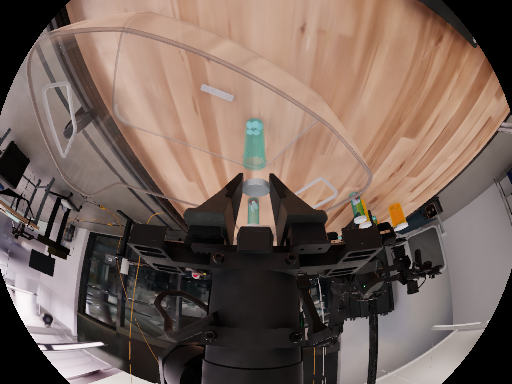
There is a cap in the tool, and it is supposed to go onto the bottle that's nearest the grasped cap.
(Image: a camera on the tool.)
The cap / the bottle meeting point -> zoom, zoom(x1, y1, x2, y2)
zoom(210, 140, 310, 240)
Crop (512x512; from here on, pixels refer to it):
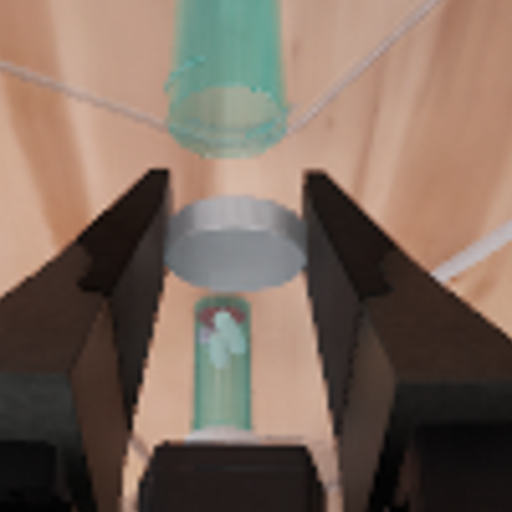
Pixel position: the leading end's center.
[236, 231]
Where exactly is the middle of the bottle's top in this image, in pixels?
[227, 123]
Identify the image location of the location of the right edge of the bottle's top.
[289, 123]
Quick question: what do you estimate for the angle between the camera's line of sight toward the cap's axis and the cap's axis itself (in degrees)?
61
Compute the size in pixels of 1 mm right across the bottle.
5.4
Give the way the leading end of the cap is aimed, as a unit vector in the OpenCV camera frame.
[0.01, -0.89, 0.46]
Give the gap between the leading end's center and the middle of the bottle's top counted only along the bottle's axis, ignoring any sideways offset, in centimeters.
1.6
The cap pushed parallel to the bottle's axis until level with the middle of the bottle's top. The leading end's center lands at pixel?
[235, 161]
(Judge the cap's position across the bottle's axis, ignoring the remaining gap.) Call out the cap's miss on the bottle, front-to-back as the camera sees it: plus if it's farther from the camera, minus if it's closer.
+11 mm
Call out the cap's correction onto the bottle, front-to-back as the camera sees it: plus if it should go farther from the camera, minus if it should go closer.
-11 mm
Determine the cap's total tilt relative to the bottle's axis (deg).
4
